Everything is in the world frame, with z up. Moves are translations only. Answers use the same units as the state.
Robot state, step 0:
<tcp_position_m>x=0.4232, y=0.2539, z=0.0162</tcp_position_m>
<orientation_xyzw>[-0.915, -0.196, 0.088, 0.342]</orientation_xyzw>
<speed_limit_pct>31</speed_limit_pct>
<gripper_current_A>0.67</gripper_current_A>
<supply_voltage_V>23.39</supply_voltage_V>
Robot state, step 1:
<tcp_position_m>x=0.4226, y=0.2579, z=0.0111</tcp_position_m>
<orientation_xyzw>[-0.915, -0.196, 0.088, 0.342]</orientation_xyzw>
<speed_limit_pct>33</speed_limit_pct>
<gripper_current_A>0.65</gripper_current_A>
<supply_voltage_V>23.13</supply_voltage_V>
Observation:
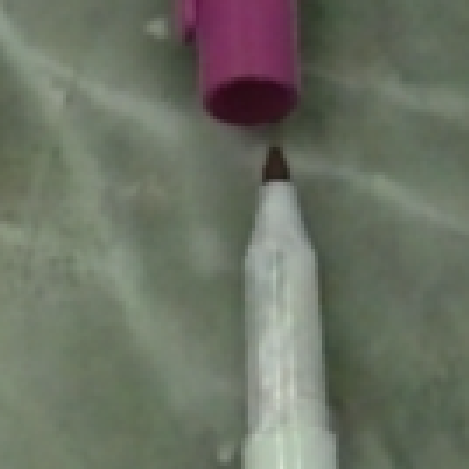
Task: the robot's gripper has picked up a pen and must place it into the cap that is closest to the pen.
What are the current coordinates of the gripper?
x=0.4226, y=0.2579, z=0.0111

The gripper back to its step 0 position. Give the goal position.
x=0.4232, y=0.2539, z=0.0162
